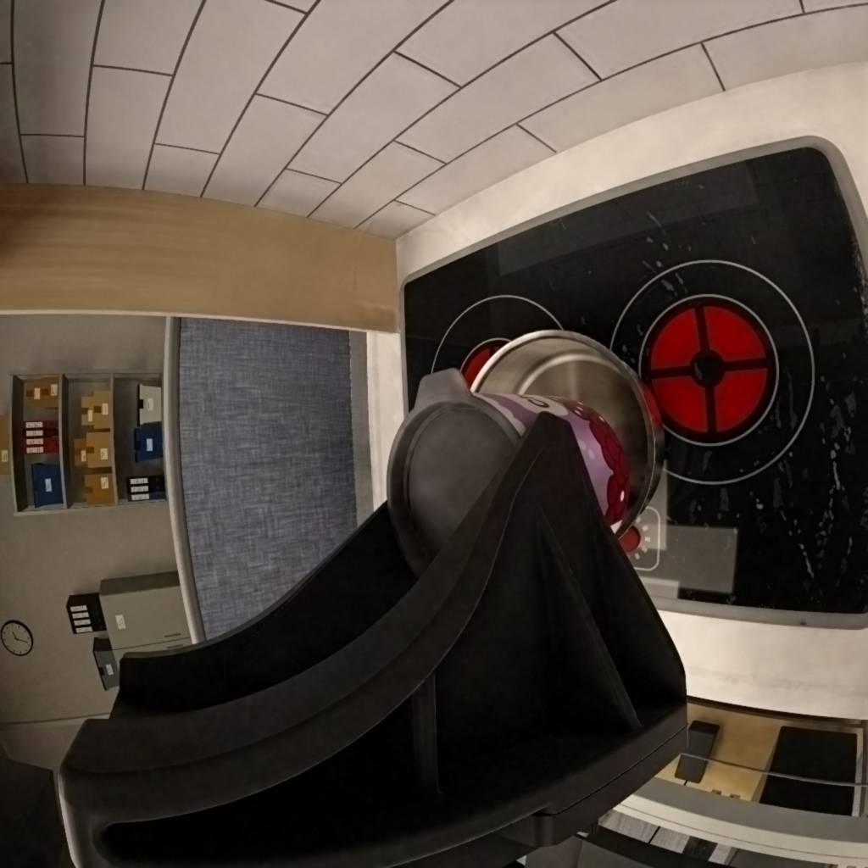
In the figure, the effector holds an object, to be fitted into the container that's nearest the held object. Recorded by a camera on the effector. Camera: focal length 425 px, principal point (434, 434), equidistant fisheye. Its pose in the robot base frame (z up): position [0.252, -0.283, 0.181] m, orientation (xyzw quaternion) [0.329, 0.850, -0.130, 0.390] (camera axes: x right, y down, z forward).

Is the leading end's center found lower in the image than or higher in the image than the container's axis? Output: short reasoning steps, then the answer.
Leading end at (553, 480), container at (542, 448)
Gap along the axis ≈ 9.9 mm
Pushed straight in, it lands at (566, 477)
Its miss has a component of 32.6 px toward the bottom of the picture
Scale that way ≈ 2.46 px/mm
Offset = 32.6 / 2.46 = 13.3 mm
So: Lower

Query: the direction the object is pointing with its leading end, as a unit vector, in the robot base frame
[-0.01, 0.00, -1.00]

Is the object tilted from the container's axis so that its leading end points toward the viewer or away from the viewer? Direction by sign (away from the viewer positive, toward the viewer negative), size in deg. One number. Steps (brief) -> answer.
Leading end at (553, 480)
50 mm back along its center line: (460, 500)
If it were straight, that would be at (461, 499)
The difference has a component of 1.0 px away from the viewer
At about 2.36 px/mm, that's 1.0 / 2.36 = 0.4 mm
Its rear end leans asin(0.4 / 50) = 0° that way
So: 0

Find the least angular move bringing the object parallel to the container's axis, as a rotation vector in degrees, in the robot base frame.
[0, 0, 0]

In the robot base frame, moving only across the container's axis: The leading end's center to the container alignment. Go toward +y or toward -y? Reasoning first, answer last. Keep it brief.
Move toward the bottom of the picture ≈ -13.3 mm, along [0.52, 0.86, 0.00]
Move away from the viewer ≈ 9.6 mm, along [0.86, -0.52, 0.00]
y: -13.3 × 0.86 + 9.6 × -0.52 = -16.4 mm
So: -y

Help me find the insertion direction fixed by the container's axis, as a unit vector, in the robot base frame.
[0.00, 0.00, -1.00]

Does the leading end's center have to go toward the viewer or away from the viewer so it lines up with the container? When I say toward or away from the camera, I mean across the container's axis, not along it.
Away

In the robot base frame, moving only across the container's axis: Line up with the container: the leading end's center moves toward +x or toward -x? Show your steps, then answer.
Move toward the bottom of the picture ≈ -13.3 mm, along [0.52, 0.86, 0.00]
Move away from the viewer ≈ 9.6 mm, along [0.86, -0.52, 0.00]
x: -13.3 × 0.52 + 9.6 × 0.86 = 1.3 mm
So: +x

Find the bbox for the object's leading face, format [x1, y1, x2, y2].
[491, 396, 630, 561]

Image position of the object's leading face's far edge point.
(492, 488)

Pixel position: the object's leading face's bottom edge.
(564, 561)

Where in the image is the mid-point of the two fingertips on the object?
(471, 459)

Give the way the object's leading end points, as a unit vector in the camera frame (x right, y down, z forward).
[0.75, -0.04, 0.66]
